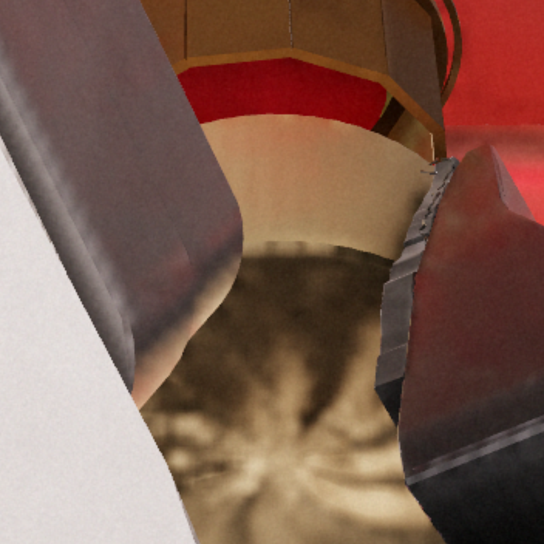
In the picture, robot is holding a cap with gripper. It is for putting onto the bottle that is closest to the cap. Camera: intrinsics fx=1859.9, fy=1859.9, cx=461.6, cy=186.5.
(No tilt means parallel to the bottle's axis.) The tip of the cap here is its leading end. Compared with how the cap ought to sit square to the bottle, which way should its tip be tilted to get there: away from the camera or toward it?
Toward it
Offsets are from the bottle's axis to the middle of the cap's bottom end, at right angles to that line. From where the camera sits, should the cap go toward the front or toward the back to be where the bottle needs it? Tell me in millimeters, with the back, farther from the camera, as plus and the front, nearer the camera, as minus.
-2.4 mm
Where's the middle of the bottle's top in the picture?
[264, 182]
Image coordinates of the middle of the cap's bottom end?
[274, 298]
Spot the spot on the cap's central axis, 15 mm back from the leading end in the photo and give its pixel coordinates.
[276, 392]
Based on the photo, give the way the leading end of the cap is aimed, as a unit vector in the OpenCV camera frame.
[-0.10, -0.58, 0.81]
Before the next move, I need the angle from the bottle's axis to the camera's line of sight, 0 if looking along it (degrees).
49°
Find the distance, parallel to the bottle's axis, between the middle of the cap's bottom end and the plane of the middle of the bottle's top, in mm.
14.3 mm
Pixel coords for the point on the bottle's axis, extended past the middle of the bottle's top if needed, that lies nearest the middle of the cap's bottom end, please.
[267, 284]
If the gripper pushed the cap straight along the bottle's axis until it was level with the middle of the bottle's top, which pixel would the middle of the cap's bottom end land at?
[271, 196]
